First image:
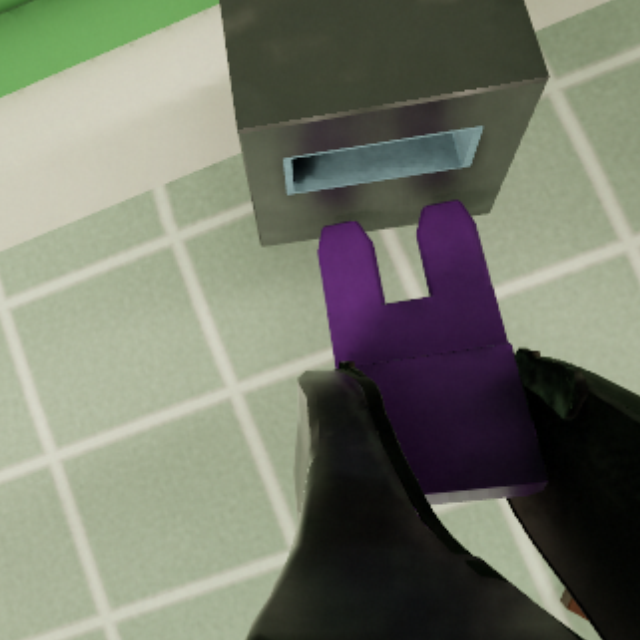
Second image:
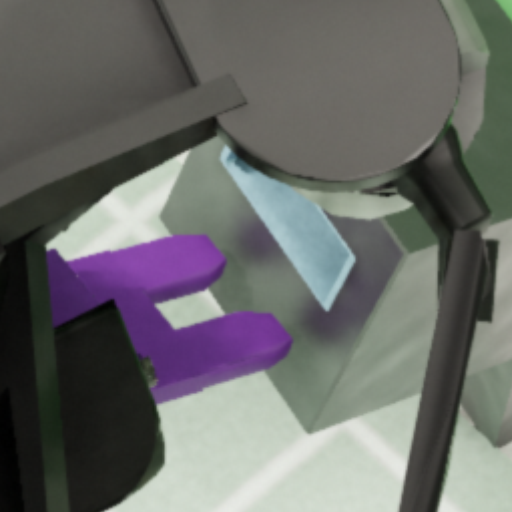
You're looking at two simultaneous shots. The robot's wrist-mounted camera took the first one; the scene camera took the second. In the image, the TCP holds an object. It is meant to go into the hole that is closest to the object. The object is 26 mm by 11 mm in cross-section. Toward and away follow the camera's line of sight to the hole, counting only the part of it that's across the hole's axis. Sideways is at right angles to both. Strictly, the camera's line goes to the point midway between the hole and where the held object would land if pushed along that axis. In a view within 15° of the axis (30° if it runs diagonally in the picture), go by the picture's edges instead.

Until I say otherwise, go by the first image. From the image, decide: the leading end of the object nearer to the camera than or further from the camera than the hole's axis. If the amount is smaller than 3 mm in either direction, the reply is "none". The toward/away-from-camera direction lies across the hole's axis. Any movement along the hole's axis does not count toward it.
Further
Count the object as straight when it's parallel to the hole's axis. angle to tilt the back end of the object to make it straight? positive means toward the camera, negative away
-4°
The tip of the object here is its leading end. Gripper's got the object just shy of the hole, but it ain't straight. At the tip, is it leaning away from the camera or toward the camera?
Away
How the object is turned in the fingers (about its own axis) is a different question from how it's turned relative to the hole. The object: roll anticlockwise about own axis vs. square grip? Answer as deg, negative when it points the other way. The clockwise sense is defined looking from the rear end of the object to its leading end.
21
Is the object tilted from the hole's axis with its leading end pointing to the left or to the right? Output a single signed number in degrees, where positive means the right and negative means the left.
0
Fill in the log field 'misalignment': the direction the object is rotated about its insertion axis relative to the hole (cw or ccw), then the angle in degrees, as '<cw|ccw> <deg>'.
ccw 8
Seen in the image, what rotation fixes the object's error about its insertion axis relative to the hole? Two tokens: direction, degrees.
clockwise 8
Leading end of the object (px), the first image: (389, 215)
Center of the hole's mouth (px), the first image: (379, 162)
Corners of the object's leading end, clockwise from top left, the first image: (318, 224), (462, 195), (462, 206), (322, 234)
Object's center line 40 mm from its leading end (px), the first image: (439, 449)
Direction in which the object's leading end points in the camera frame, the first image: [-0.04, -0.88, 0.46]
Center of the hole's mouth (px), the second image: (286, 207)
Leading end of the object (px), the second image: (247, 293)
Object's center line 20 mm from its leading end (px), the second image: (136, 325)
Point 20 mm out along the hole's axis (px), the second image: (171, 245)
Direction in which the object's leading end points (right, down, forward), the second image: [0.76, -0.23, 0.61]
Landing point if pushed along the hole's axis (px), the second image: (259, 289)
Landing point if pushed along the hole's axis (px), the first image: (387, 205)
